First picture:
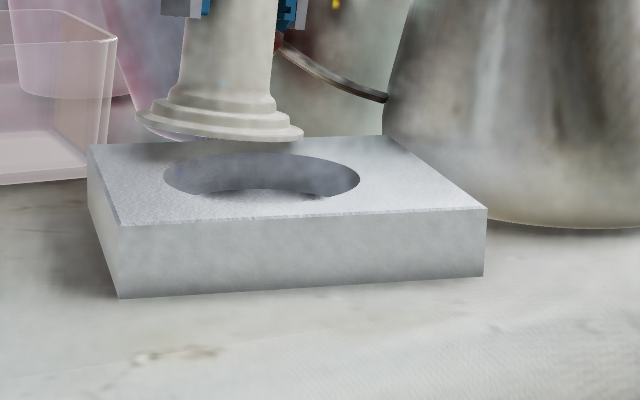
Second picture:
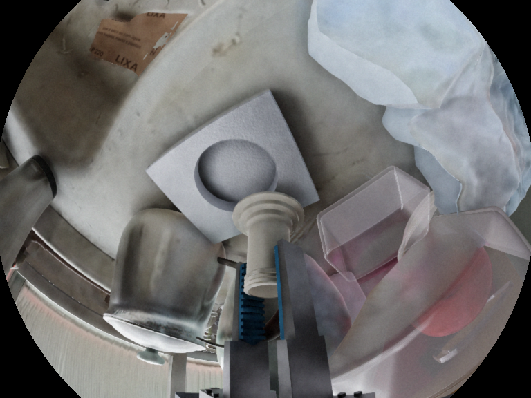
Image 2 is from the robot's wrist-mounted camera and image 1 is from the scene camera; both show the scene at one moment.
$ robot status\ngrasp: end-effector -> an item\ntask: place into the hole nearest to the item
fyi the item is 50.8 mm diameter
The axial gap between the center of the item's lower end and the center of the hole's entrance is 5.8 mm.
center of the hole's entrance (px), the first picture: (261, 175)
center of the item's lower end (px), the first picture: (219, 128)
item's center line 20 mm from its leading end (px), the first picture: (226, 61)
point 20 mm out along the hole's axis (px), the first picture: (263, 105)
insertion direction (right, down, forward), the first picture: [-0.03, 0.96, 0.27]
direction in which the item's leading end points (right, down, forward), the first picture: [-0.12, 0.98, 0.16]
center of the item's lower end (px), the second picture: (268, 218)
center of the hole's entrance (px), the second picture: (235, 179)
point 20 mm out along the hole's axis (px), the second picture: (233, 197)
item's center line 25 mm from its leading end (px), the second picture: (269, 248)
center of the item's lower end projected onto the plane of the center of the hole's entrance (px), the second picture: (267, 212)
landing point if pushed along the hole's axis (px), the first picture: (219, 146)

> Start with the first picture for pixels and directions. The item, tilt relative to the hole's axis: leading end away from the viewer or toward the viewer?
toward

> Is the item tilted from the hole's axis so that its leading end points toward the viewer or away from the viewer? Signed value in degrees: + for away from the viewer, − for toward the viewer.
-6

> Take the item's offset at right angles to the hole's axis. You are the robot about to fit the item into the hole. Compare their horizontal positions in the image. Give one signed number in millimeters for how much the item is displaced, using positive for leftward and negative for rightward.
+12 mm

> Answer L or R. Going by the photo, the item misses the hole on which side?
L

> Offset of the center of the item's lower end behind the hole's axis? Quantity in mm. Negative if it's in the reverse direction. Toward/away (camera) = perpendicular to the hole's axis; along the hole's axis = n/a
34

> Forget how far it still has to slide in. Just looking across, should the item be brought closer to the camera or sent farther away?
closer

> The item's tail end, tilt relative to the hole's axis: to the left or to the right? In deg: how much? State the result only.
6° right

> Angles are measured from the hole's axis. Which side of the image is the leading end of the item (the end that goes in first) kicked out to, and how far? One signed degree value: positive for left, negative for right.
6°

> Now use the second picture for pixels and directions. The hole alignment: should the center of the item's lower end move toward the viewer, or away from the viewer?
toward

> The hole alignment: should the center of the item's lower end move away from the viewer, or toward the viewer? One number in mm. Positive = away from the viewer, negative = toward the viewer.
-29

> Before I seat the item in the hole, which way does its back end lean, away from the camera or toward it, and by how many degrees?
Away from the camera, by 7 degrees.

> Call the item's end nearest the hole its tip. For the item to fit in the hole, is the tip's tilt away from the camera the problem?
No
